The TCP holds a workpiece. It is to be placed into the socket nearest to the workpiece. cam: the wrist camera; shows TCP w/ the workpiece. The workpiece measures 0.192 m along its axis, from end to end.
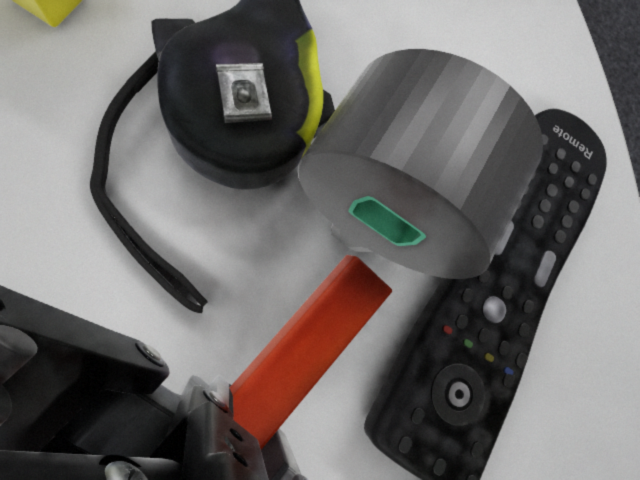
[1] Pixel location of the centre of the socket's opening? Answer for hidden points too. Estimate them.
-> (384, 223)
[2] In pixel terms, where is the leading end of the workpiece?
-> (367, 273)
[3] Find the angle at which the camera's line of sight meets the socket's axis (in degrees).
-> 68°
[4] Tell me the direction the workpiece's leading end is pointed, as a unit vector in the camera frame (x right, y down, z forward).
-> [0.66, -0.73, 0.20]
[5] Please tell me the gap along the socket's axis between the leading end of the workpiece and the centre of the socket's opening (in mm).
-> 18 mm
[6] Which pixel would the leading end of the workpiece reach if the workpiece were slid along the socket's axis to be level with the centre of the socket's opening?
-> (391, 232)
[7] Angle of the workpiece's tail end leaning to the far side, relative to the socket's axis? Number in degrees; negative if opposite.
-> 2
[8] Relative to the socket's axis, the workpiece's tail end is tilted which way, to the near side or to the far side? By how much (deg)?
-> far side, 2°
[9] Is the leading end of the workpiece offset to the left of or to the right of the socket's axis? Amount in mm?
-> right, 4 mm
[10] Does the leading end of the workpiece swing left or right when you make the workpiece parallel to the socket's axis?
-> left
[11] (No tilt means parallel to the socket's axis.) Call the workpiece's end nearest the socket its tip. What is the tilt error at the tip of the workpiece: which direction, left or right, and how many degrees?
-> Right, 10°
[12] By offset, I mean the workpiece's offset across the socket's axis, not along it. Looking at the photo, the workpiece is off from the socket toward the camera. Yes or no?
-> No
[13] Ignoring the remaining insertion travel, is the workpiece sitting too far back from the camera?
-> Yes.
